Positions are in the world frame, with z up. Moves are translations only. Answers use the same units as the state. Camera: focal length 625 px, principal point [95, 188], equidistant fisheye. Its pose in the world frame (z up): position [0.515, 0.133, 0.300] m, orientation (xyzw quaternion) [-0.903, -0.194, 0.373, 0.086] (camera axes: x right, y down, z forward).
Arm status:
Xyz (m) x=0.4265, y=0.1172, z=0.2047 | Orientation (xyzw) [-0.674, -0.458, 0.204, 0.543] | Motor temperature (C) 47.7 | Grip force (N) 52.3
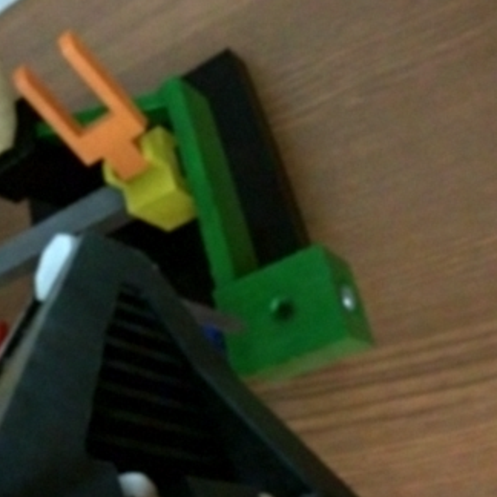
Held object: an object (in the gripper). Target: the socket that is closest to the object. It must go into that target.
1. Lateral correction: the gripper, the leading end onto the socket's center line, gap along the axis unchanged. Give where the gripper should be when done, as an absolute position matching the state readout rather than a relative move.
x=0.4235, y=0.1242, z=0.2047
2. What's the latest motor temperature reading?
47.7 C
